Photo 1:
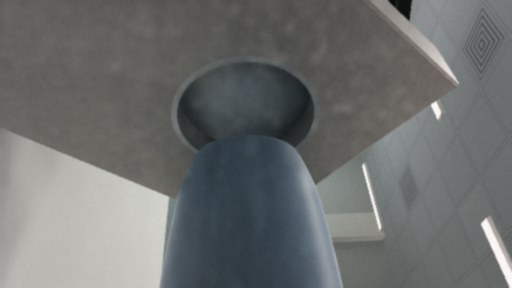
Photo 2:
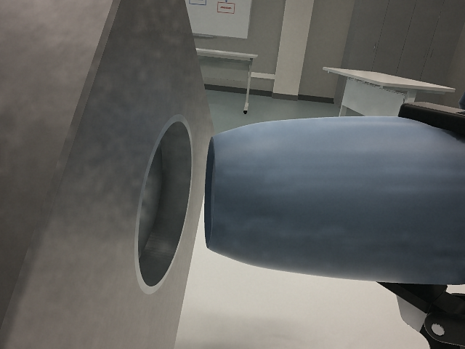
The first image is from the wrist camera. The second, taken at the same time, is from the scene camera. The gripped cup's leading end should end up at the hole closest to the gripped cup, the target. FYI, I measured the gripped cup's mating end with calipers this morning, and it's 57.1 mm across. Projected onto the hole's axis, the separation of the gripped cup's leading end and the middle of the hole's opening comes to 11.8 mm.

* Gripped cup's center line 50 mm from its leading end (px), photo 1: (250, 271)
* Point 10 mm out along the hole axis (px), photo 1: (246, 134)
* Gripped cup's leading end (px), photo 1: (246, 159)
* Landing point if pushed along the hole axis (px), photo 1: (246, 141)
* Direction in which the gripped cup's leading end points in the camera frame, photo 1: [-0.04, -0.88, 0.48]
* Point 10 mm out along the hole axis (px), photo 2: (196, 206)
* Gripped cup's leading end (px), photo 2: (208, 191)
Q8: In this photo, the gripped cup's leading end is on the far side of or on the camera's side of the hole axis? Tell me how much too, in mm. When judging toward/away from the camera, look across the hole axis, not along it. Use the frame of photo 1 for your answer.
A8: Far side, 14.2 mm
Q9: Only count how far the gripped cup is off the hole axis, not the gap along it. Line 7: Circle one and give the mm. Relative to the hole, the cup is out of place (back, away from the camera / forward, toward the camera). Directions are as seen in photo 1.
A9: Back, away from the camera, 14.2 mm
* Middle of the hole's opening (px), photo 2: (170, 202)
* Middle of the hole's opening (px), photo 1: (246, 119)
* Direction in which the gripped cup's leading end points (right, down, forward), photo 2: [-0.99, -0.04, -0.16]
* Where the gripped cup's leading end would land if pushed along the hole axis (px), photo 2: (181, 187)
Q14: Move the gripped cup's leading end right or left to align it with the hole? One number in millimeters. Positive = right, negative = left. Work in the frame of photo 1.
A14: 0.5
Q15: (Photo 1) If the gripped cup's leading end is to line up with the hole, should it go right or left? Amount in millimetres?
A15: Right, 0.5 mm
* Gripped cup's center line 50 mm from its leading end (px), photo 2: (320, 195)
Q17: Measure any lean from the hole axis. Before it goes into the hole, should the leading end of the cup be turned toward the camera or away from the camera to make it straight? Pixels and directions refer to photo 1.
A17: away
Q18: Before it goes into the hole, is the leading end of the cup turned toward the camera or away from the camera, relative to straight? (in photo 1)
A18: toward
